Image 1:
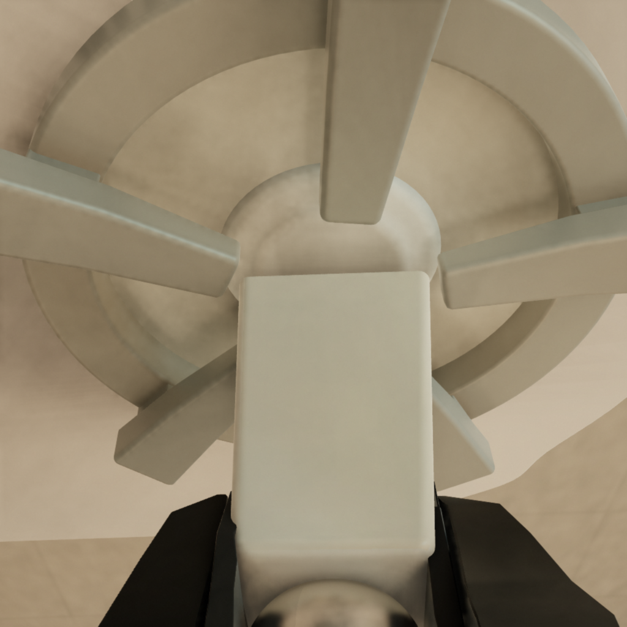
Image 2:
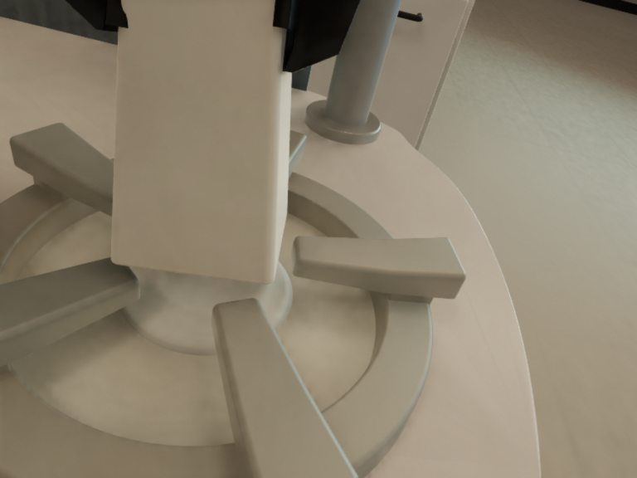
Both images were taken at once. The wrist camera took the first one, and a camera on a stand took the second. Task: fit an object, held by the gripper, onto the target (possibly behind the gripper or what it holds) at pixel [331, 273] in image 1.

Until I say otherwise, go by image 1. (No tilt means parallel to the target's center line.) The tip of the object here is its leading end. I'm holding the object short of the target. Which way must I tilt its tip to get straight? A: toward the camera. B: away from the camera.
A

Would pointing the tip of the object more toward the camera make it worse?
No

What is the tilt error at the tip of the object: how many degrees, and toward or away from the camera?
7° away from the camera

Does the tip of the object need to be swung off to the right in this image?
No.

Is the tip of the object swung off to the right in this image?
Yes.

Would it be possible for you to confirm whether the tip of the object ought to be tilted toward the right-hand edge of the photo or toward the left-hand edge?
It ought to be tilted toward the left-hand edge.

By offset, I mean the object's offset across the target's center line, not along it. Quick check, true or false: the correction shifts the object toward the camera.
True

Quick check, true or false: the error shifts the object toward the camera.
False

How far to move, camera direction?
5 mm toward the camera.
